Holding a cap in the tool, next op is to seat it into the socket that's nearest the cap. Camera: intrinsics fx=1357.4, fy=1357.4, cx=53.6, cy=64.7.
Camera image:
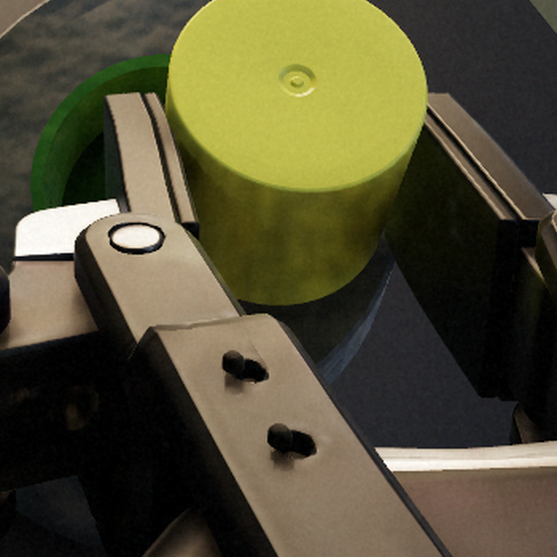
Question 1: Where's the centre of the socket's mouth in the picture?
(162, 178)

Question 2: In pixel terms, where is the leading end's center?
(268, 201)

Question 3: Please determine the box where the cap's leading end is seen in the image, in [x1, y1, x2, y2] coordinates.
[155, 106, 382, 306]

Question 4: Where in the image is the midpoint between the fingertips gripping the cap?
(270, 165)

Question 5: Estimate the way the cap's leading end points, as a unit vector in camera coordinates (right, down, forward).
[0.02, 0.57, 0.82]

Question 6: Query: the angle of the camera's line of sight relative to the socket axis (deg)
17

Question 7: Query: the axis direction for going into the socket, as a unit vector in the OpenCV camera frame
[0.15, 0.36, 0.92]

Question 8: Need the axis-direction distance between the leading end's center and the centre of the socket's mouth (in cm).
0.52

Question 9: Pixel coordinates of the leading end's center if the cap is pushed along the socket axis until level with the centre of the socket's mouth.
(269, 211)

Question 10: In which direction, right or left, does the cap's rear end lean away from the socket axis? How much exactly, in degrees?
9 deg right

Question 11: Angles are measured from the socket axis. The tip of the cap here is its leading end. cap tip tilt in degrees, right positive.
-9

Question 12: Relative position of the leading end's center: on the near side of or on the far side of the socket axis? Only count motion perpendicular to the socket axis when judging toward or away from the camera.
Near side

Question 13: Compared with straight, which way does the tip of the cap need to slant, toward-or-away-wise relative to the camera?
Away from the camera

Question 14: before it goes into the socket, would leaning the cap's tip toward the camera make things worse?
yes

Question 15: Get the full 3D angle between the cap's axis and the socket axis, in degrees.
15
